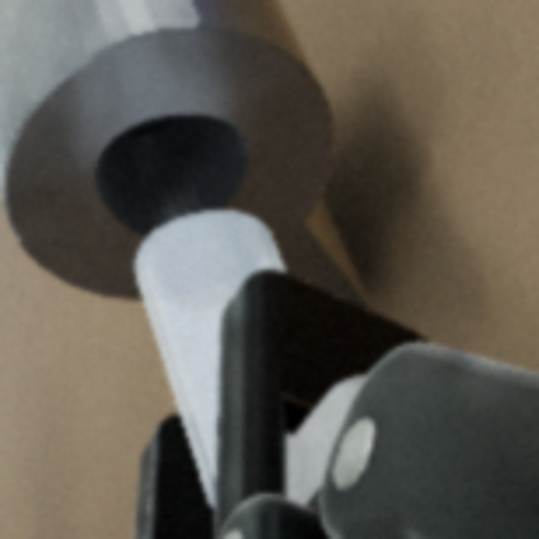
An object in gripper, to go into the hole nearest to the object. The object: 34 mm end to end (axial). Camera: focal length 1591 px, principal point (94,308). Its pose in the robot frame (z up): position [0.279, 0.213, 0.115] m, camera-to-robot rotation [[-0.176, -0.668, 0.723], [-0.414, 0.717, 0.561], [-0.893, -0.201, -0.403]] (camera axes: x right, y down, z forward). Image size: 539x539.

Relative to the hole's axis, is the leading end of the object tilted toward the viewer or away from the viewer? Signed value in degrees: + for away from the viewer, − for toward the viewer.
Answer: +1
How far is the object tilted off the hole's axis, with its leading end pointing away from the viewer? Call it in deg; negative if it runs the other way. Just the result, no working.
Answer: +1
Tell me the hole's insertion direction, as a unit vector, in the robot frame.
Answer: [1.00, 0.00, 0.00]
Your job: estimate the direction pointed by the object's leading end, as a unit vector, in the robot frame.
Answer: [1.00, 0.02, -0.01]
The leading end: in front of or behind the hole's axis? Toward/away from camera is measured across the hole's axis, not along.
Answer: behind
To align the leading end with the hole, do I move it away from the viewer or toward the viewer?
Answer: toward
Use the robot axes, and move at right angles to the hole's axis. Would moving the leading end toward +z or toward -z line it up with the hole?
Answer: +z
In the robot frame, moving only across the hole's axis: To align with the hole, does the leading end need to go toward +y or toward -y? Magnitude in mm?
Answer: 2.2 mm -y
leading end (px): (204,263)
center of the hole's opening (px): (171,175)
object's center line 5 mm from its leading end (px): (214,292)
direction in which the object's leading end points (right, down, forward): [-0.17, -0.65, 0.74]
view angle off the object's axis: 42 degrees
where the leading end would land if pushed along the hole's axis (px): (179,194)
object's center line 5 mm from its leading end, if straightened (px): (214,293)
